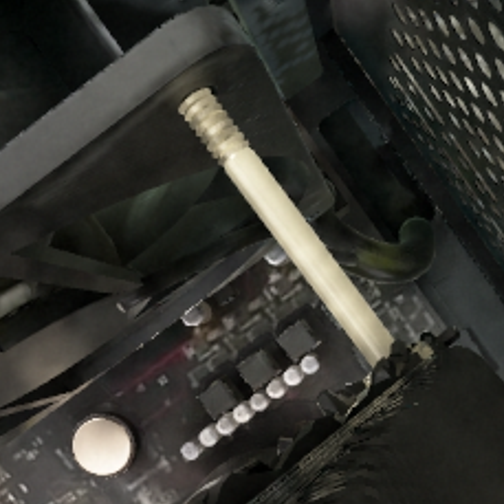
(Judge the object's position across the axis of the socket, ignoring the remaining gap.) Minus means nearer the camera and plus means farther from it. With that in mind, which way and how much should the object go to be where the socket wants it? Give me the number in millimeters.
+2.9 mm
